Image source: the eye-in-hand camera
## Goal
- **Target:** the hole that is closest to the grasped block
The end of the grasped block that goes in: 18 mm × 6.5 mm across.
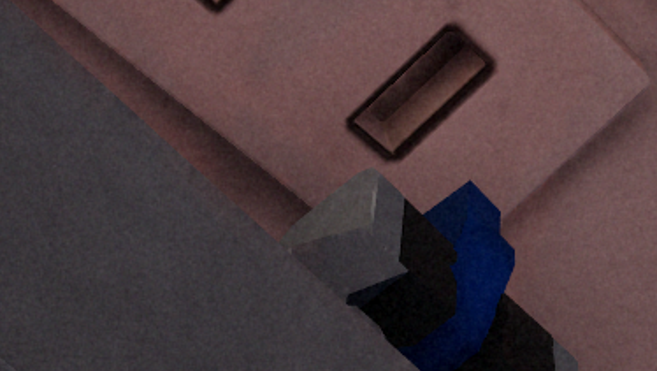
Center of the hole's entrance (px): (420, 94)
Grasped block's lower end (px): (435, 232)
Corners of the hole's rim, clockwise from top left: (351, 122), (450, 29), (489, 65), (392, 156)
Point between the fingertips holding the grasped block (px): (428, 286)
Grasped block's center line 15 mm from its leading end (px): (428, 297)
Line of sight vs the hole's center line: 28°
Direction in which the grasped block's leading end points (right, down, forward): [0.03, -0.46, 0.88]
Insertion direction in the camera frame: [-0.18, -0.43, 0.88]
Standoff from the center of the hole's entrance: 27.4 mm
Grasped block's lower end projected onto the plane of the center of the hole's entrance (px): (405, 137)
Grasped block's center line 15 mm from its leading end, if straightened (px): (455, 293)

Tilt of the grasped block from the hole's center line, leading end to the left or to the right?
Right

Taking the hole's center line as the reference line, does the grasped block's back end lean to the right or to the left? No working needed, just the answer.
Left

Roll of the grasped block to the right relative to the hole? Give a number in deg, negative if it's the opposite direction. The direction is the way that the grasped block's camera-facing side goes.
2

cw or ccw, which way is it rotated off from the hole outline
cw

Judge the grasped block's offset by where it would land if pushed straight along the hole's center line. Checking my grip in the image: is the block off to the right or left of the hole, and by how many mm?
Left, 4.2 mm

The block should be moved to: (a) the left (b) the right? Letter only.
b

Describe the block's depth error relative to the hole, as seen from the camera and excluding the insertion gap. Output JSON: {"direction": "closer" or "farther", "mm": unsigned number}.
{"direction": "farther", "mm": 6.0}

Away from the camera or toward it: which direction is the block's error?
Away from the camera.
